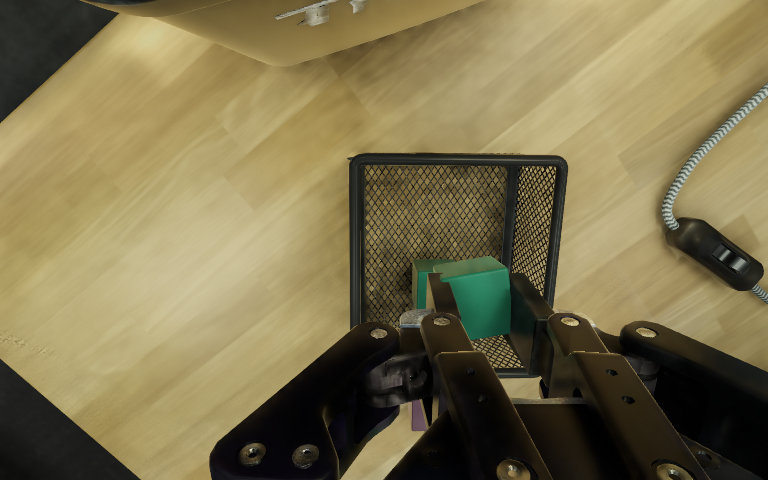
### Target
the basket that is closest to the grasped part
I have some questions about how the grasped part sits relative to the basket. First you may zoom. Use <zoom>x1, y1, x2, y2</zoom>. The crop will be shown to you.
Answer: <zoom>170, 30, 620, 480</zoom>
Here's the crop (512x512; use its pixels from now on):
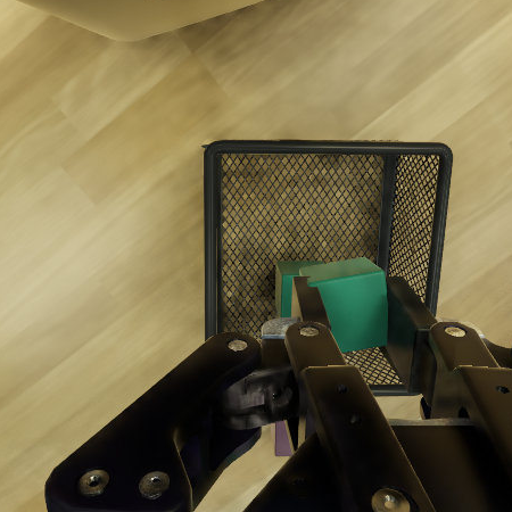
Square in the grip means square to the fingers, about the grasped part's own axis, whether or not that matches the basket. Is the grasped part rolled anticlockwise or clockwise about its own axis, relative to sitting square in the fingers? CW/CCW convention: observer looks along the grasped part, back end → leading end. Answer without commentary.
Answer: anticlockwise
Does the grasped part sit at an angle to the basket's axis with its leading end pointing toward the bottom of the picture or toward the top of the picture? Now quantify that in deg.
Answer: 5 deg down
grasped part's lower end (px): (336, 294)
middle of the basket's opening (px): (323, 278)
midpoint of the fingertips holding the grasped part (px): (346, 301)
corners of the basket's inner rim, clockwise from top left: (213, 152), (443, 153), (419, 387), (216, 391)
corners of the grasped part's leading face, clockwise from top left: (298, 266), (365, 256), (374, 322), (308, 332)
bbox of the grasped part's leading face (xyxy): [298, 256, 374, 332]
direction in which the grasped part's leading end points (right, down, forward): [0.01, -0.16, 0.99]
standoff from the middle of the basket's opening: 21.2 mm
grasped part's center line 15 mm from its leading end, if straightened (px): (346, 309)
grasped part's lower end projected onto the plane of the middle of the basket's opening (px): (324, 276)
